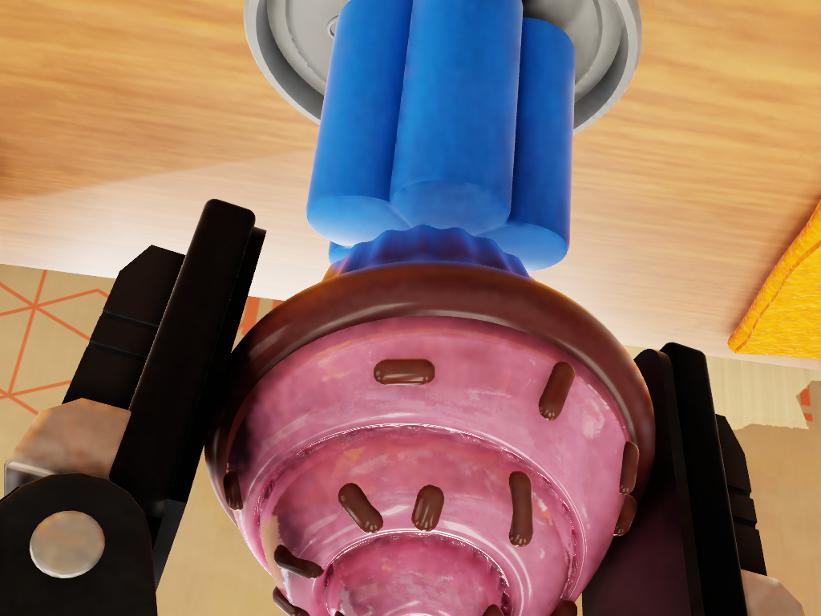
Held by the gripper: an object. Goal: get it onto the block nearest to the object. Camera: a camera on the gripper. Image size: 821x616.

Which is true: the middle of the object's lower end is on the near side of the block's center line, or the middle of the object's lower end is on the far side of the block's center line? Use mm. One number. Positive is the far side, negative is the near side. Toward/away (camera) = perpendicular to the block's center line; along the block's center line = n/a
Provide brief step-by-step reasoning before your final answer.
Leading end at (427, 323), block at (432, 248)
Gap along the axis ≈ 11.8 mm
Pushed straight on, it lands at (435, 248)
Its miss has a component of 0.2 px to the near side
Scale that way ≈ 3.05 px/mm
Offset = 0.2 / 3.05 = 0.1 mm
Answer: -0.1
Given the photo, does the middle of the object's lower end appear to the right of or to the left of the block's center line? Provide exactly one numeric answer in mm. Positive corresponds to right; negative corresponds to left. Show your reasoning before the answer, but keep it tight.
Leading end at (427, 323), block at (432, 248)
Gap along the axis ≈ 11.8 mm
Pushed straight on, it lands at (435, 248)
Its miss has a component of 2.3 px right
Scale that way ≈ 6.85 px/mm
Offset = 2.3 / 6.85 = 0.3 mm
Answer: +0.3
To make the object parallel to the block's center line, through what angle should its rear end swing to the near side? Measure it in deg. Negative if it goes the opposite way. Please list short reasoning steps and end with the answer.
If it were straight, the object would be seen about 69° from end-on
It's seen about 36° from end-on
Its rear end leans 69 - 36 = 33° to the near side, so its leading end points to the far side
Answer: -33
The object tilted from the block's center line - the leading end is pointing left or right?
Left
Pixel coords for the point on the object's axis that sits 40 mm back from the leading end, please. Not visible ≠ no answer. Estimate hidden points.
(429, 553)
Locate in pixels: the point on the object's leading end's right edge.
(545, 331)
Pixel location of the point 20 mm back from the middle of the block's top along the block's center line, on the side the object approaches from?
(419, 379)
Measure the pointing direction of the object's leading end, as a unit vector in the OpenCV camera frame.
[0.01, -0.58, 0.82]
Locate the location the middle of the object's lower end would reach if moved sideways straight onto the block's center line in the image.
(425, 323)
